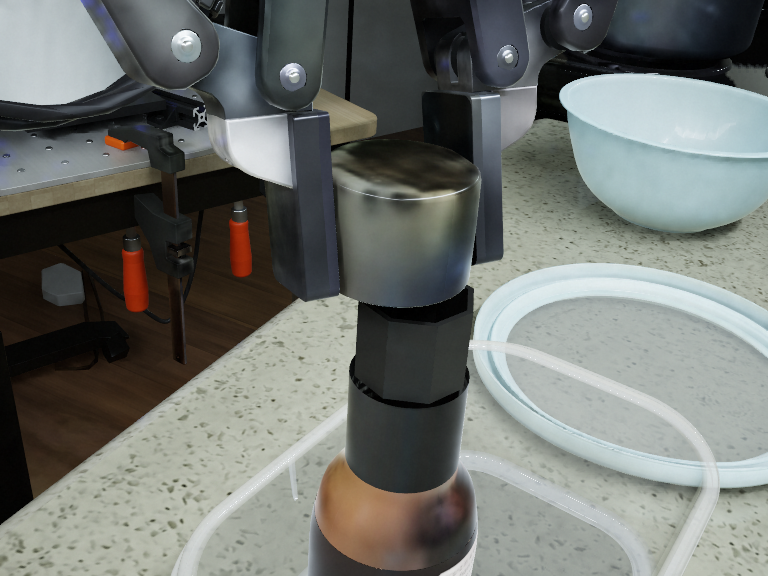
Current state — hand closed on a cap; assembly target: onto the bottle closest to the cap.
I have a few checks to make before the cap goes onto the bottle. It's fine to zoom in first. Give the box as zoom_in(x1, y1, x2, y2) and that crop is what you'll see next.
zoom_in(190, 90, 520, 420)
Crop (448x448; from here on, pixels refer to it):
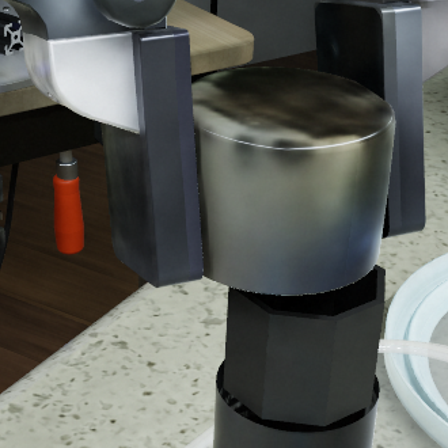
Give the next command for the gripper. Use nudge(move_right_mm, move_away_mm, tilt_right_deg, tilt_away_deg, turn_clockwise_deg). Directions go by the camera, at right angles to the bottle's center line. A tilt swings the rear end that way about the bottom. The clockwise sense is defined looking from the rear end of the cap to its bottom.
nudge(6.1, 6.5, 0, 0, 0)
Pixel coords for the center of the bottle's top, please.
[308, 277]
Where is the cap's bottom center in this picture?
[275, 244]
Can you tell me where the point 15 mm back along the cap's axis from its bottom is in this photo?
[281, 160]
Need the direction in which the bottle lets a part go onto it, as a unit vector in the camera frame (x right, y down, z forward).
[-0.06, 0.86, 0.50]
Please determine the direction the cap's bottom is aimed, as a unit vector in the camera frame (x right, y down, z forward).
[-0.06, 0.86, 0.51]
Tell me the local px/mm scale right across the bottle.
5.8
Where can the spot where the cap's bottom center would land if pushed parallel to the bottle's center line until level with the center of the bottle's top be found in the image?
[271, 293]
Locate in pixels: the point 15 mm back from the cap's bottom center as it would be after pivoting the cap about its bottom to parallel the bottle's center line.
[281, 160]
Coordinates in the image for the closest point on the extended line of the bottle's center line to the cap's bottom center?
[313, 229]
